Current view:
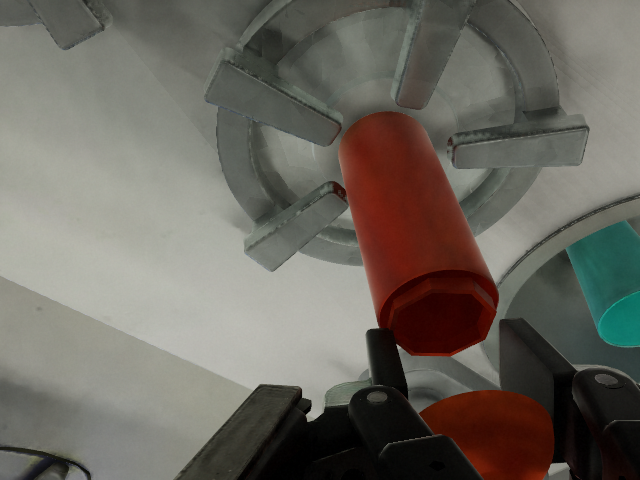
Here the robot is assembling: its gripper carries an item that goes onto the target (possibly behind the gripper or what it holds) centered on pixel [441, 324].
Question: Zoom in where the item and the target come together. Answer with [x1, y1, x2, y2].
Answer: [350, 190, 640, 480]
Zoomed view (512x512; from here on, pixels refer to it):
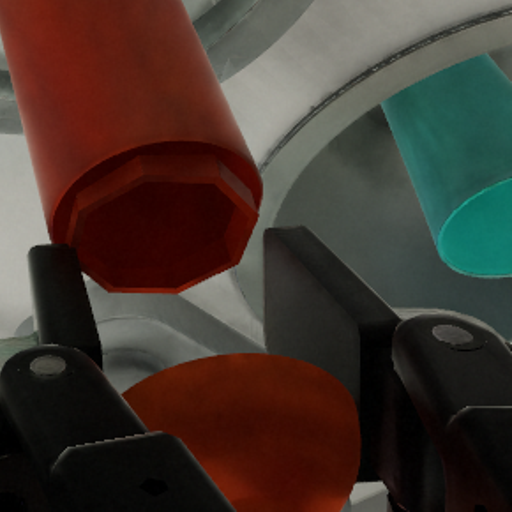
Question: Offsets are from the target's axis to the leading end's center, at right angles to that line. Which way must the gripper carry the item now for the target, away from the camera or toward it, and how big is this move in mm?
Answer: Toward the camera, 2.9 mm.
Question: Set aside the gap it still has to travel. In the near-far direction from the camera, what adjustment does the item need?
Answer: Move it nearer the camera.
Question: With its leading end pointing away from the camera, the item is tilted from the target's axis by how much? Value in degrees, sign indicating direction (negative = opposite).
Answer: 7
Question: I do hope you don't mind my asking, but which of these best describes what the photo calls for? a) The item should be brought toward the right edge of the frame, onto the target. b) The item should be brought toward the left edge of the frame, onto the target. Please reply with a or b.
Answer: b
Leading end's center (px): (220, 438)
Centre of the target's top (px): (161, 237)
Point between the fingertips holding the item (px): (166, 290)
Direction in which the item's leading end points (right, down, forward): [-0.01, -0.57, 0.82]
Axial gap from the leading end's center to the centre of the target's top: 32.1 mm
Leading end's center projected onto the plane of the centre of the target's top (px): (171, 248)
